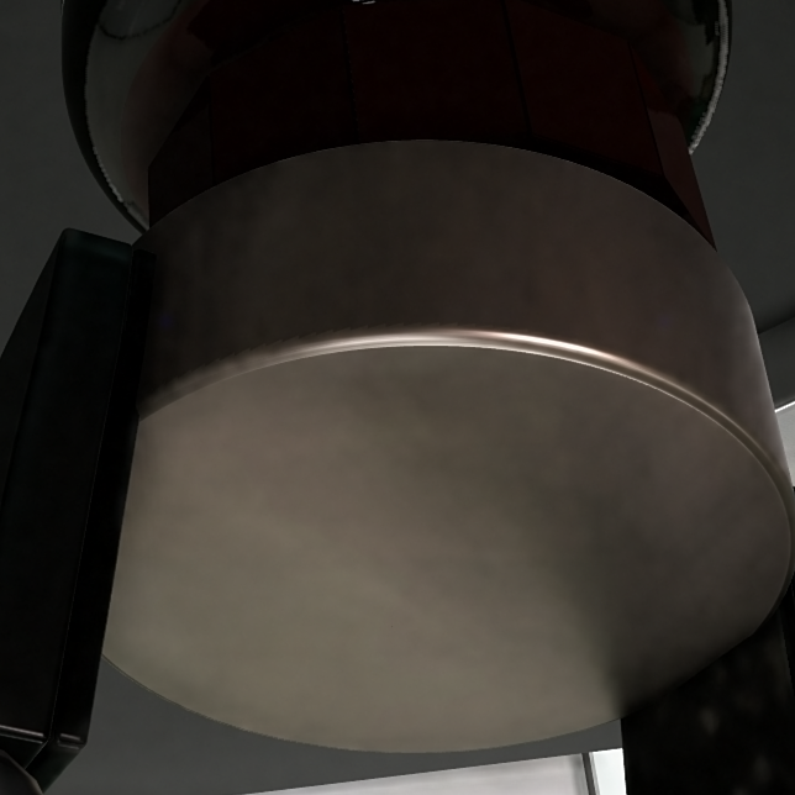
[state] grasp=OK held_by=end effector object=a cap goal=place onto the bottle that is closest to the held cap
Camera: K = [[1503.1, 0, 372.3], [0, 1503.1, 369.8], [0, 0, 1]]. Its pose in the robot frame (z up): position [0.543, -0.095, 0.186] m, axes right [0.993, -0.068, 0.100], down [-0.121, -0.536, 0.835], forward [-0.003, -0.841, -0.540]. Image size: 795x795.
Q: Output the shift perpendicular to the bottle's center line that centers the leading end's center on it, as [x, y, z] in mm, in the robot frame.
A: [2.6, -2.8, 0.0]
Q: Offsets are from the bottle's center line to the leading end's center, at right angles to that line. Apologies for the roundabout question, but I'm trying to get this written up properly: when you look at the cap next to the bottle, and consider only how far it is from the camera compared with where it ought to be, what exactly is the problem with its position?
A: It's too close to the camera
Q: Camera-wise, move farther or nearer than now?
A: Farther
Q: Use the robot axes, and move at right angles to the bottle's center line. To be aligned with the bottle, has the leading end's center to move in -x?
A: no
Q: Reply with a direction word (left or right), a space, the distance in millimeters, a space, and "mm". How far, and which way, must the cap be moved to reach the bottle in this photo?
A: right 2.5 mm
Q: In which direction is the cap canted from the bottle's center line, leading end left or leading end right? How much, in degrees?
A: 5° right
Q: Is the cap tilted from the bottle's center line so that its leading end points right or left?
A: right
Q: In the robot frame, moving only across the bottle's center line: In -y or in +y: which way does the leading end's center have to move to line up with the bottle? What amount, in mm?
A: 2.8 mm -y
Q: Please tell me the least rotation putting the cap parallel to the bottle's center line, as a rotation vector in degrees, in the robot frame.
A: [8, 5, 0]
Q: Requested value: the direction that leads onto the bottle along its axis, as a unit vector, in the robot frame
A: [0.00, 0.00, -1.00]
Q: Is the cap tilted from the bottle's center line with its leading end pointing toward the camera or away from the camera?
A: away
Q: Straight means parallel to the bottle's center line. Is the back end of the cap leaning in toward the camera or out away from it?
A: toward
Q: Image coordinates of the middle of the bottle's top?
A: (436, 323)
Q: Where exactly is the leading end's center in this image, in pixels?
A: (415, 396)
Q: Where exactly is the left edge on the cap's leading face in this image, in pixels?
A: (88, 421)
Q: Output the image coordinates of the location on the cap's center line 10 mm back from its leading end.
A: (418, 496)
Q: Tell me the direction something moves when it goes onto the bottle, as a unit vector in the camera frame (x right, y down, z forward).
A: [-0.10, -0.84, 0.54]
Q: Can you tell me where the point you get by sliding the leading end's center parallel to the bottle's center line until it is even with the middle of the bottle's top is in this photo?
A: (404, 308)
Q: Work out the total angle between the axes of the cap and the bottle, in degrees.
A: 10
